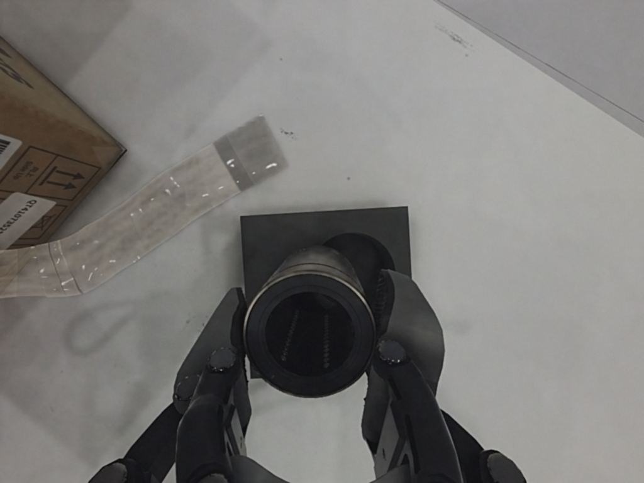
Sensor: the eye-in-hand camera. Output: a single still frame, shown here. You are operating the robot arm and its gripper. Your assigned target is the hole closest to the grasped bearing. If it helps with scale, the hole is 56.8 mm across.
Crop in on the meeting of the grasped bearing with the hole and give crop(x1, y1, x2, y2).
crop(180, 190, 410, 420)
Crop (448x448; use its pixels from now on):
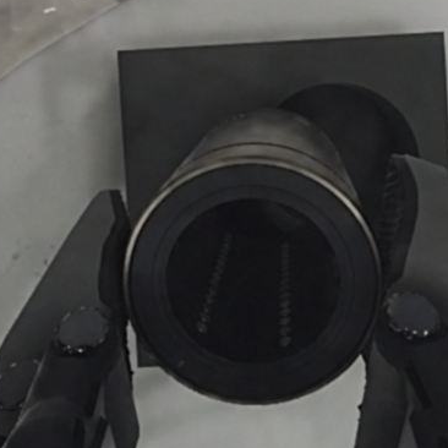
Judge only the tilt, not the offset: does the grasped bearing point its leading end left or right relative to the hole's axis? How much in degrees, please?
right, 1.3 degrees
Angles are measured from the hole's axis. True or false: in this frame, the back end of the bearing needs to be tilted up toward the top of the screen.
True
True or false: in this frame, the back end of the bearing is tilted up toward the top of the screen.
False
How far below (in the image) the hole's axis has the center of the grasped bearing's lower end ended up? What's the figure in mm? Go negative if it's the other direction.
+5
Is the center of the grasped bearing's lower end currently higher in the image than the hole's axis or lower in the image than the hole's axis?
lower
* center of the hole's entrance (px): x=336, y=166
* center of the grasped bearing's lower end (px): x=266, y=184
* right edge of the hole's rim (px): x=420, y=166
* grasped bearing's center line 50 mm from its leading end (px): x=258, y=244
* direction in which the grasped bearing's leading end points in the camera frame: [0.02, -0.12, 0.99]
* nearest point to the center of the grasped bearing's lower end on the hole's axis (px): x=337, y=168
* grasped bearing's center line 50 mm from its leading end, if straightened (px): x=262, y=223
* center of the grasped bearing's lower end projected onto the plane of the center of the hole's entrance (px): x=266, y=182
